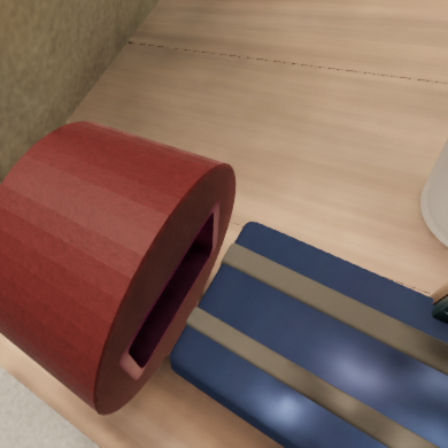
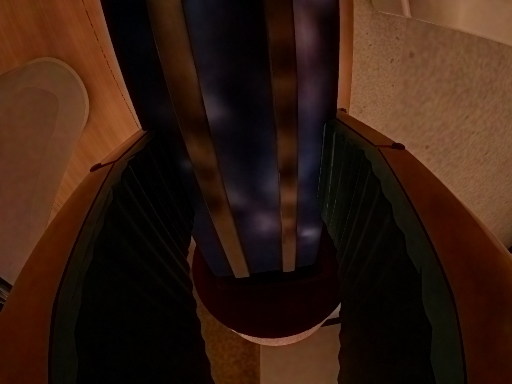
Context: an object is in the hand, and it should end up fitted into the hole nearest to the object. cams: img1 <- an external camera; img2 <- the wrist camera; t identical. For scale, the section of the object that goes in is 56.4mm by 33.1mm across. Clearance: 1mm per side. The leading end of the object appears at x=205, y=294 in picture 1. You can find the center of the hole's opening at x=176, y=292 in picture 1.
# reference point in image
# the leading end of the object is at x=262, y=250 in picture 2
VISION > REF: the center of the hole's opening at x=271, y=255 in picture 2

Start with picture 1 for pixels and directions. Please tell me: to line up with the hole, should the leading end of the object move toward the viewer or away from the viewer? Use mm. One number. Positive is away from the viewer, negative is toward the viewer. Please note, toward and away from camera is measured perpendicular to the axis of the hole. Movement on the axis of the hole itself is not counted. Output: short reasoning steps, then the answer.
Picture 1: leading end at x=205, y=294, hole at x=176, y=292
Picture 2: leading end at x=262, y=250, hole at x=271, y=255
Let g be the gap along the axis, d the offset away from picture 1's camera, and s the offset downward in picture 1
s ≈ -4.3 mm
In picture 1 it looks 9.3 mm out along the axis: 0.98 g + 0.21 d = 9.3
In picture 2 it looks 3.7 mm out along the axis: 0.43 g + 0.87 d + 0.24 s = 3.7
Solving: g = 9.3 mm, d = 0.8 mm
So: -0.8
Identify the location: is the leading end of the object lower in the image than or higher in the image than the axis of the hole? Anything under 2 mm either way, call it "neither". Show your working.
Leading end at x=205, y=294, hole at x=176, y=292
Gap along the axis ≈ 9.3 mm
Pushed straight in, it lands at x=182, y=282
Its miss has a component of 11.6 px toward the top of the picture
Scale that way ≈ 2.68 px/mm
Offset = 11.6 / 2.68 = 4.3 mm
So: Higher
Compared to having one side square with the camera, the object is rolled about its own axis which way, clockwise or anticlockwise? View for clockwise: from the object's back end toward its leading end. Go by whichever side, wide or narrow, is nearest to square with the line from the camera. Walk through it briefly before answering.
Across its leading end, its midline runs from x=166, y=361 to x=240, y=234
Square to the camera, that would run from x=168, y=361 to x=242, y=227
So it's rolled about 16° clockwise
So: Clockwise
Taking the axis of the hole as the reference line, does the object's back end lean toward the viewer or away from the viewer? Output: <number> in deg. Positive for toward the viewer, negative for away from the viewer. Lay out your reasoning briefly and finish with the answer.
Leading end at x=205, y=294
50 mm back along its center line: x=362, y=381
If it were straight, that would be at x=368, y=378
The difference has a component of 3.5 px away from the viewer
At about 0.9 px/mm, that's 3.5 / 0.9 = 3.9 mm
Its back end leans asin(3.9 / 50) = 4° that way, so its leading end points toward the viewer
So: -4
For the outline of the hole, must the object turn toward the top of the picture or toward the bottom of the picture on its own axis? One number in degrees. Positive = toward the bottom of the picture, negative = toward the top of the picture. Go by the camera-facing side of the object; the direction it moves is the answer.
-1
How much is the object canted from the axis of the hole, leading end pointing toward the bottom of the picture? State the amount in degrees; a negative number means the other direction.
-2
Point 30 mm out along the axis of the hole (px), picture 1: x=259, y=336
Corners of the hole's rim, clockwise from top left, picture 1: x=214, y=207, x=212, y=251, x=142, y=370, x=126, y=350
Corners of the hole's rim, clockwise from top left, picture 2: x=223, y=236, x=313, y=225, x=324, y=275, x=223, y=287
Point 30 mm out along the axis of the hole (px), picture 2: x=267, y=229
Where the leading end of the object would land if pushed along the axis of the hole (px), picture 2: x=264, y=257
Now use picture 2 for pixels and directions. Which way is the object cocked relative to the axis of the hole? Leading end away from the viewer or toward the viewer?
Toward
